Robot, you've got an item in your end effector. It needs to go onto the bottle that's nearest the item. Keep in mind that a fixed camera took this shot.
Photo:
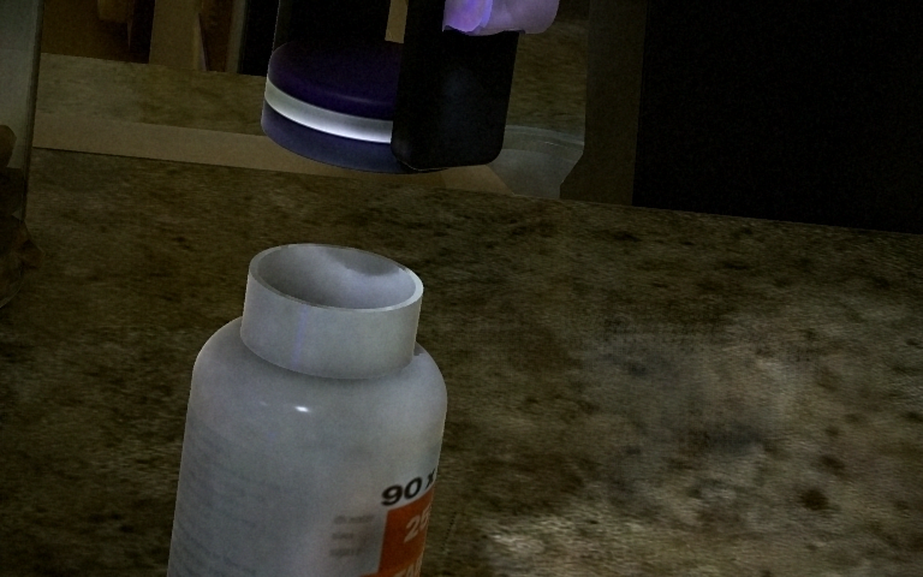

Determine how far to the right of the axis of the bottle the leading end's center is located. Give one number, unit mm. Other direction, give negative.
2
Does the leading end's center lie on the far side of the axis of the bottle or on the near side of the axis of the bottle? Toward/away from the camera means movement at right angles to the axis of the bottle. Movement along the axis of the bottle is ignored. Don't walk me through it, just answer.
Far side
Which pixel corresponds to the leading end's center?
(365, 138)
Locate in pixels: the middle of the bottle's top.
(336, 276)
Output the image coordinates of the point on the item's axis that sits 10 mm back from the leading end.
(372, 88)
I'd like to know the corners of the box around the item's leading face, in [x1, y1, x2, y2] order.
[260, 103, 470, 175]
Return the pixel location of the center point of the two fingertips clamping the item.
(381, 126)
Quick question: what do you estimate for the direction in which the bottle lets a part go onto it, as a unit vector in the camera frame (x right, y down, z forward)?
[-0.15, 0.92, 0.36]
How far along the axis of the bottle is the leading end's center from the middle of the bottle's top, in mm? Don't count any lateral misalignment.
28 mm
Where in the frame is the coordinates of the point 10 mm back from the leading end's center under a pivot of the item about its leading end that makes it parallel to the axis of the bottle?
(373, 88)
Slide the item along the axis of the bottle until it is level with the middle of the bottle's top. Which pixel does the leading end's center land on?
(345, 275)
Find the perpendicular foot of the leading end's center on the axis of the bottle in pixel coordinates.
(356, 138)
